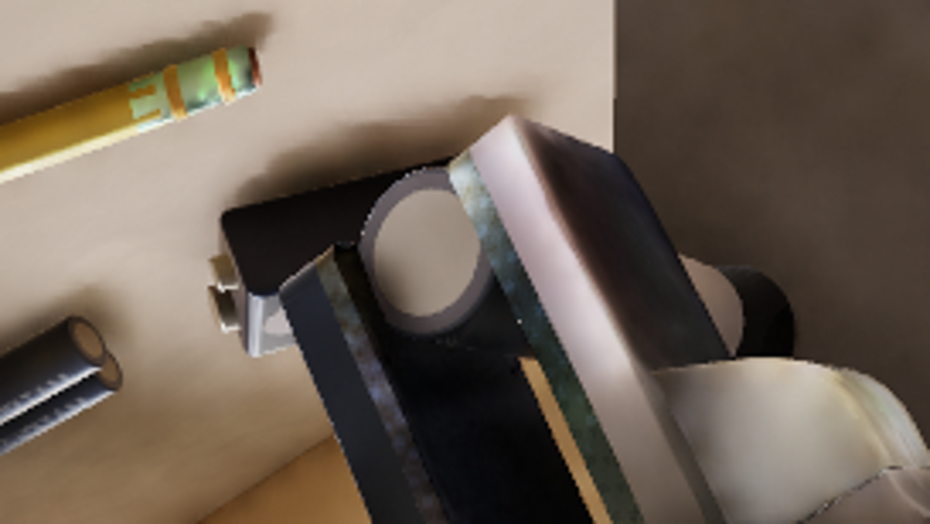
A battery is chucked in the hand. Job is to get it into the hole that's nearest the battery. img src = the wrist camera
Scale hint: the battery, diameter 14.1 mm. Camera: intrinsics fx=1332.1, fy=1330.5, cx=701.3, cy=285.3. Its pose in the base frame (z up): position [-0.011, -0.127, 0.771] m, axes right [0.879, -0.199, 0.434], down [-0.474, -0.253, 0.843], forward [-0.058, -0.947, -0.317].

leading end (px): [692, 325]
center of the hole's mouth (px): [728, 335]
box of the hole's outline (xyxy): [664, 264, 795, 407]
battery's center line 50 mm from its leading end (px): [428, 252]
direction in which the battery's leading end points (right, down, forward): [0.42, 0.14, 0.90]
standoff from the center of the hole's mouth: 2.5 mm
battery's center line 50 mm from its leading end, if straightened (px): [430, 264]
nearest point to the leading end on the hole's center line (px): [719, 333]
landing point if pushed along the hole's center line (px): [701, 327]

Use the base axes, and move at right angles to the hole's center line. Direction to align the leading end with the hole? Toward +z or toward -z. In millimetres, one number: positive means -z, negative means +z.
-2.6

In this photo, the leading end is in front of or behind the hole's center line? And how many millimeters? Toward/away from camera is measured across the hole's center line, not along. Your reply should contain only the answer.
behind, 3.6 mm

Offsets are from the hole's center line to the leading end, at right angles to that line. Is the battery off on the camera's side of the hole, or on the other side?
the other side

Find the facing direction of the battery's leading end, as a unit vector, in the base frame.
[0.25, -0.97, 0.02]

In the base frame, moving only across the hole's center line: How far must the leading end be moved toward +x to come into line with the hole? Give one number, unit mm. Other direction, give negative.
+2.4

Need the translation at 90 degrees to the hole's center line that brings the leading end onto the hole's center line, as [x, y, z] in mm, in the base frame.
[2.4, 0.6, 2.6]

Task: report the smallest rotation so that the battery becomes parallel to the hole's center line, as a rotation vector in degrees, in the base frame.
[1, 0, 0]

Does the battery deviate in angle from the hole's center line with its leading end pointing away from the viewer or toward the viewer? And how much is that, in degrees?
toward, 1°
